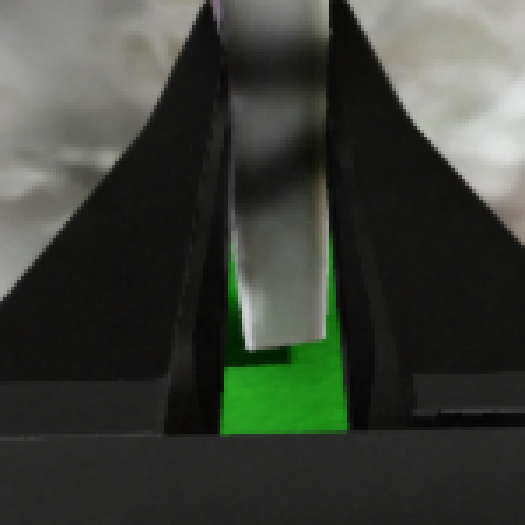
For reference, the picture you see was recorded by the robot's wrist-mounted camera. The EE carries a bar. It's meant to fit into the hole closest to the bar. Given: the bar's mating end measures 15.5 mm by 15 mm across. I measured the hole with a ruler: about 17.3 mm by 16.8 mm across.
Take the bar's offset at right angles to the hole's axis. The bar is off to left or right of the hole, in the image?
Right

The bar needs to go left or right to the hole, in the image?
Left

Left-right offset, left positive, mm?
-5.8 mm

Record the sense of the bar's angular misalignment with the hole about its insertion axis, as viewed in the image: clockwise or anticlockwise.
anticlockwise

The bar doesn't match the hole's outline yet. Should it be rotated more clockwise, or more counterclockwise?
It should be rotated more clockwise.

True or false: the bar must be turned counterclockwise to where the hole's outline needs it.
False

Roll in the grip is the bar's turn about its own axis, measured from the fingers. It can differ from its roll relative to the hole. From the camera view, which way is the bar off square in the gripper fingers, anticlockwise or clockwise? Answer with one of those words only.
anticlockwise

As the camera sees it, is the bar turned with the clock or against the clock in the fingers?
against
